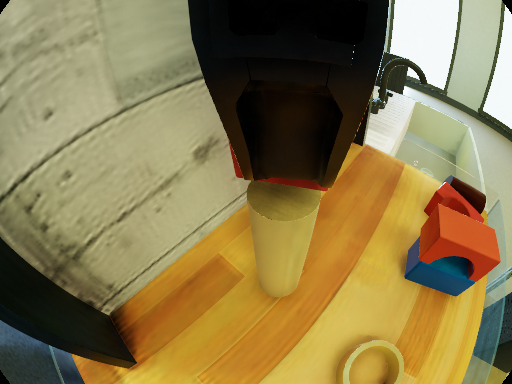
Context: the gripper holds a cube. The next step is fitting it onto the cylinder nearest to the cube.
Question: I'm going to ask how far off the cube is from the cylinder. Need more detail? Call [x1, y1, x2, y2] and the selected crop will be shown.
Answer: [210, 100, 360, 250]
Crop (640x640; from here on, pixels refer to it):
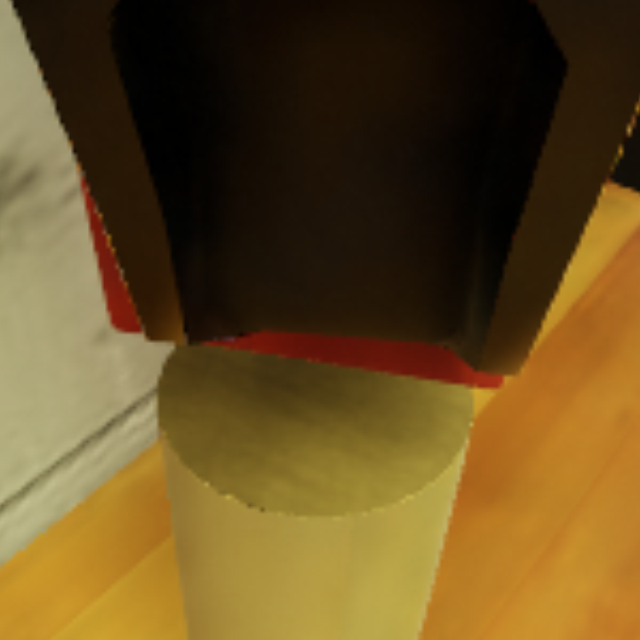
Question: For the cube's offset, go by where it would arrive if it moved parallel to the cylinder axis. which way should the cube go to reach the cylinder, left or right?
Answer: left
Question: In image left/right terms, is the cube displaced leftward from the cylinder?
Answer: No
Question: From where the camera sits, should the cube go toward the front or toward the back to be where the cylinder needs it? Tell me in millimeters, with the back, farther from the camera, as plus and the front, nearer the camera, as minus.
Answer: -3.2 mm
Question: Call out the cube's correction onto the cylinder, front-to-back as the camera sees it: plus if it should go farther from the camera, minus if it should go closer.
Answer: -3.2 mm
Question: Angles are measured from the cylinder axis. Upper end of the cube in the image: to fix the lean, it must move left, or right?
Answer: right
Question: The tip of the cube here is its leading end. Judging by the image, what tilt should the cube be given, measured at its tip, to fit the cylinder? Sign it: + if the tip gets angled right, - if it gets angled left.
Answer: -1.9°
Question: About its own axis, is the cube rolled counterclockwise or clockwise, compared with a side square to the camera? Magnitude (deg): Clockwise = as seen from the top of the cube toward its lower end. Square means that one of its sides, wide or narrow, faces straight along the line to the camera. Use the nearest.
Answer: clockwise, 11.4 deg
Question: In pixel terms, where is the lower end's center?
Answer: (338,243)
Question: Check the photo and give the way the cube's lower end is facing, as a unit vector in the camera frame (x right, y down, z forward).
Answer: [0.10, 0.69, 0.71]
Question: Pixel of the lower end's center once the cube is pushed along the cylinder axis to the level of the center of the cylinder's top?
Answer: (332,365)
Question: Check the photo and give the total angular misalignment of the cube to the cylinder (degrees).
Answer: 2.2 deg
